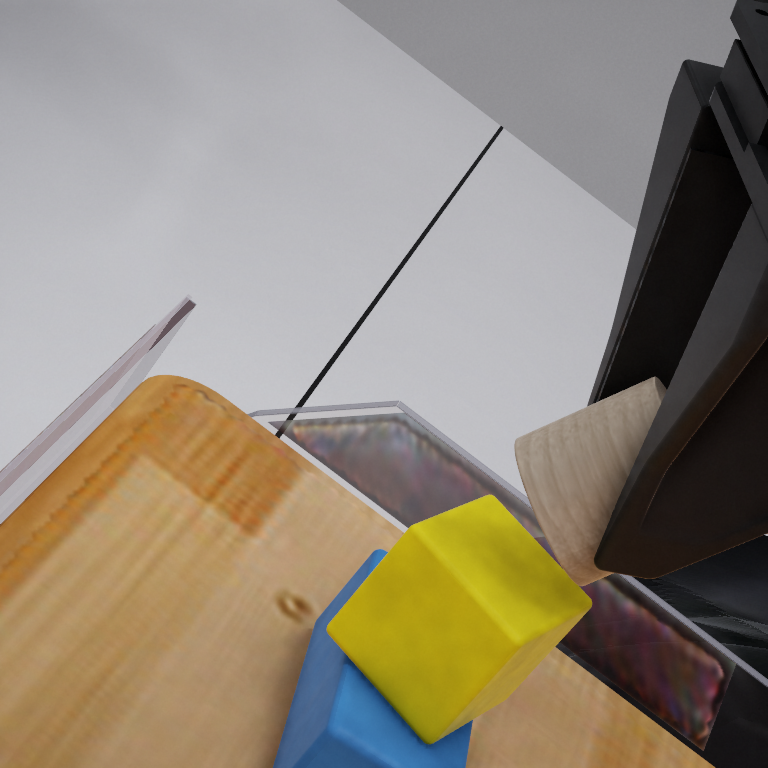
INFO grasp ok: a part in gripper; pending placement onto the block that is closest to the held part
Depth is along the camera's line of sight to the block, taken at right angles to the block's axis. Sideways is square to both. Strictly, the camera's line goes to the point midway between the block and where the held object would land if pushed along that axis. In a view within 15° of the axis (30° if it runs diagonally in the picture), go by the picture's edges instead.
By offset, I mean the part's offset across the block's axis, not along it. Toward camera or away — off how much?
0.6 mm away from the camera.

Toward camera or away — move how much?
0.6 mm toward the camera.

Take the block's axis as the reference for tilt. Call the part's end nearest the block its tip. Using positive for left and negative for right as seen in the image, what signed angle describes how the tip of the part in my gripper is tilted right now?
25°

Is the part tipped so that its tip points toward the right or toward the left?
Its tip points toward the left.

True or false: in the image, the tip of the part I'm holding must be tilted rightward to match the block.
True

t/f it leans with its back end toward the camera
false
